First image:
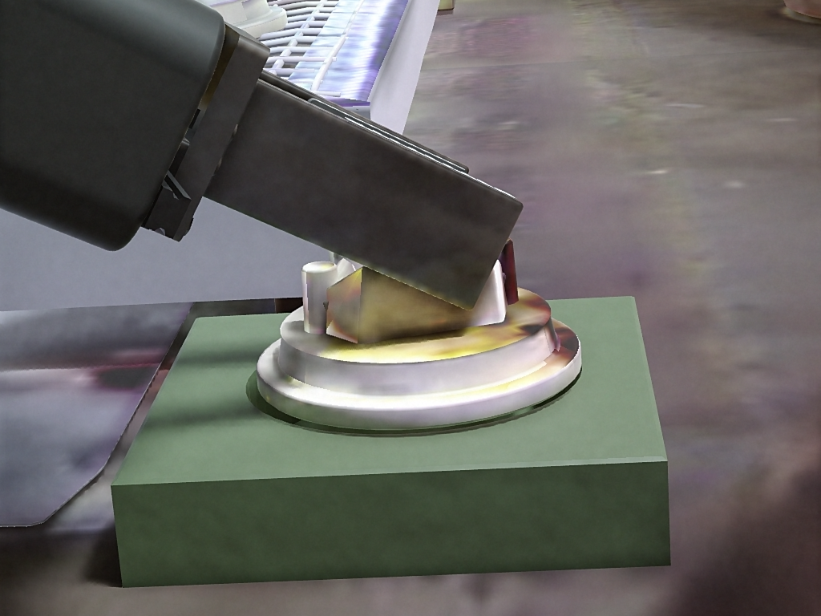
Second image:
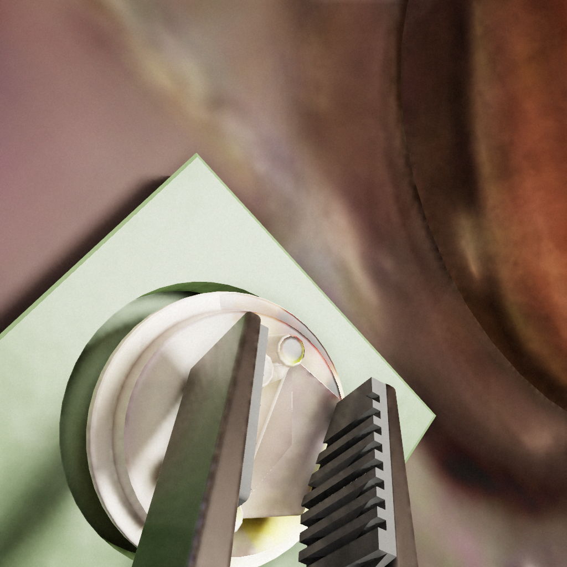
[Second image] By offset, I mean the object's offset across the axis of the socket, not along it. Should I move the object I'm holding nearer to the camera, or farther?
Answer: I should move it nearer.
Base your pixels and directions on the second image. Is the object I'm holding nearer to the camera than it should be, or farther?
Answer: It's farther than it should be.
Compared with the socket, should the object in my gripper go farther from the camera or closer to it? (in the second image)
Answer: It should go closer to the camera.
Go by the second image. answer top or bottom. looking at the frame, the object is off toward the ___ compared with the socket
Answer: bottom
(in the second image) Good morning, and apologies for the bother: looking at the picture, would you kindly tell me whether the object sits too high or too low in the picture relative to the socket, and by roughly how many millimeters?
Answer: Too low, by 0.9 mm
